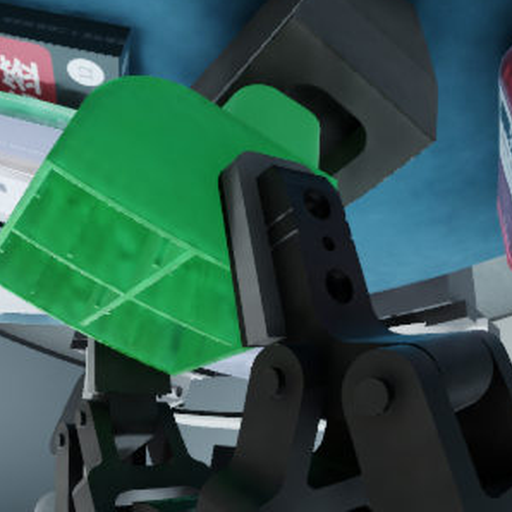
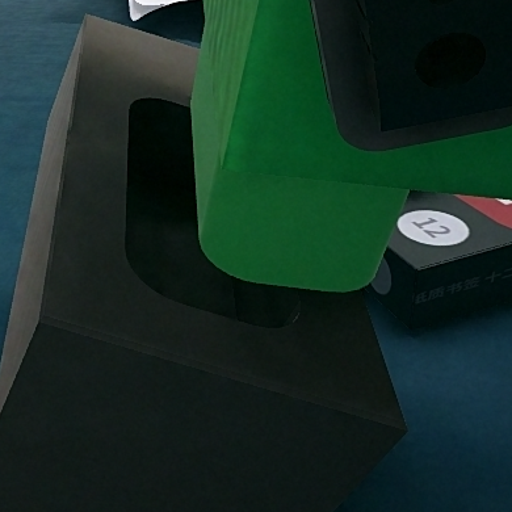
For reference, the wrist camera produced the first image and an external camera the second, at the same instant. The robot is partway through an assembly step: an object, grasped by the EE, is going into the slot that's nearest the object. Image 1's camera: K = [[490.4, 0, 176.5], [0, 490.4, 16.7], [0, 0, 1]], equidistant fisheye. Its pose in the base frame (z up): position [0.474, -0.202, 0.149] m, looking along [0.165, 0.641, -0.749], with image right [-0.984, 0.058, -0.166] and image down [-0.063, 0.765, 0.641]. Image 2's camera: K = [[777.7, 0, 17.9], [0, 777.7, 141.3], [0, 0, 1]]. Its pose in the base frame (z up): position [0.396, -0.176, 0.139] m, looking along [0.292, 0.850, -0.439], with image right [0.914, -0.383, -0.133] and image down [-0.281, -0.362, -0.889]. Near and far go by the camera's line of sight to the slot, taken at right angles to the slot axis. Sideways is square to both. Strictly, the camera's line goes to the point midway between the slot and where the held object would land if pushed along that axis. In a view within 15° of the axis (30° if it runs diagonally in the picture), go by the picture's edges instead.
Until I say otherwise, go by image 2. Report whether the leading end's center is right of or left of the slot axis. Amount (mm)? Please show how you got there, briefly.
Leading end at (270,172), slot at (203,193)
Gap along the axis ≈ 4.7 mm
Pushed straight in, it lands at (259,192)
Its miss has a component of 48.2 px right
Scale that way ≈ 5.64 px/mm
Offset = 48.2 / 5.64 = 8.5 mm
Answer: Right, 8.5 mm
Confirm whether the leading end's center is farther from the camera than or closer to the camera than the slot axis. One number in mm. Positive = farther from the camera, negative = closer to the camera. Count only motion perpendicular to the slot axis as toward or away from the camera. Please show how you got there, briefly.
Image 2: leading end at (270,172), slot at (203,193)
Image 1: leading end at (233,157), slot at (277,162)
Let g be the gap along the axis, d the offset away from image 2's camera, and s the offset to the right in image 2
s ≈ 8.5 mm
In image 2 it looks 8.9 mm out along the axis: 0.85 g + 0.53 d - 0.02 s = 8.9
In image 1 it looks -12.7 mm across the axis (right is positive): -0.62 d - 0.78 s = -12.7
Solving: g = 4.6 mm, d = 9.8 mm
Answer: 9.8
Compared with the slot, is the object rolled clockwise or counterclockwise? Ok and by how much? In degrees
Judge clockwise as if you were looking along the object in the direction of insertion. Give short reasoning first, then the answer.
Across its leading end, its midline runs from (193,164) to (349,181)
Matched to the slot, that would run from (193,165) to (348,180)
So it's rolled about 0°
Answer: 0 deg
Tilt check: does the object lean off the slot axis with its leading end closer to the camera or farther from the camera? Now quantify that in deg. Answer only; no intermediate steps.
Farther, 7 deg
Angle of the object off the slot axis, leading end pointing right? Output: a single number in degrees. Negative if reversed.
12
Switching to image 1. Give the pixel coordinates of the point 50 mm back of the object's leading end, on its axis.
(196,297)
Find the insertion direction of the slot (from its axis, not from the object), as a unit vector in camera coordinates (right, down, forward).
[0.46, -0.35, 0.82]
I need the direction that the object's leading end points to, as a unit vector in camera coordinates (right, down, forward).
[0.25, -0.46, 0.85]
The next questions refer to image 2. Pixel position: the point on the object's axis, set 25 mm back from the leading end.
(302,53)
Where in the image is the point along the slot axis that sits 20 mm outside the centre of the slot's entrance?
(251,102)
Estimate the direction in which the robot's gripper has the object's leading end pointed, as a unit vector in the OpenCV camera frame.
[-0.02, 0.81, 0.58]
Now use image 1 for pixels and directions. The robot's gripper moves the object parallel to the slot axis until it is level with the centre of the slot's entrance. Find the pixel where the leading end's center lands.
(239,149)
